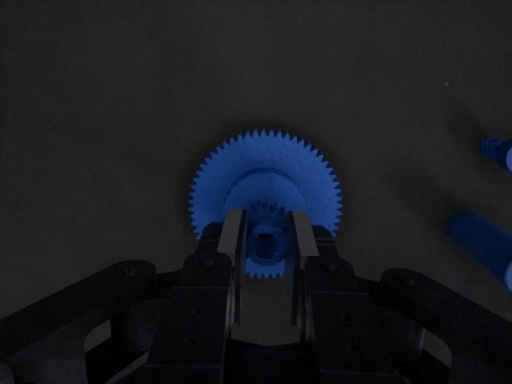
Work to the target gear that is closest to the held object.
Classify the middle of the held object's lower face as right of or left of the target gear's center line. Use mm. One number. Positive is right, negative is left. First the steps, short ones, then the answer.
Leading end at x=265, y=227, target gear at x=265, y=215
Gap along the axis ≈ 1.5 mm
Pushed straight on, it lands at x=265, y=226
Its miss has a component of 0.1 px right
Scale that way ≈ 2.64 px/mm
Offset = 0.1 / 2.64 = 0.0 mm
Answer: 0.0
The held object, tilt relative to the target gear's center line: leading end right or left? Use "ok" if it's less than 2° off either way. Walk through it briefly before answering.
Leading end at x=265, y=227
20 mm back along its center line: x=266, y=245
If it were straight, that would be at x=266, y=247
The difference has a component of 0.5 px right
At about 2.98 px/mm, that's 0.5 / 2.98 = 0.2 mm
Its tail end leans asin(0.2 / 20) = 1° that way, so its leading end points left
Answer: ok
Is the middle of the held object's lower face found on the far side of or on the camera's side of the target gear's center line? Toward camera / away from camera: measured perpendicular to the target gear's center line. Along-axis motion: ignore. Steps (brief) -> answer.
Leading end at x=265, y=227, target gear at x=265, y=215
Gap along the axis ≈ 1.5 mm
Pushed straight on, it lands at x=265, y=226
Its miss has a component of 11.3 px away from the camera
Scale that way ≈ 2.51 px/mm
Offset = 11.3 / 2.51 = 4.5 mm
Answer: far side
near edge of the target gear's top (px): x=264, y=172
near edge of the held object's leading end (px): x=264, y=199
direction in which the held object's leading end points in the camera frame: [0.00, -0.23, 0.97]
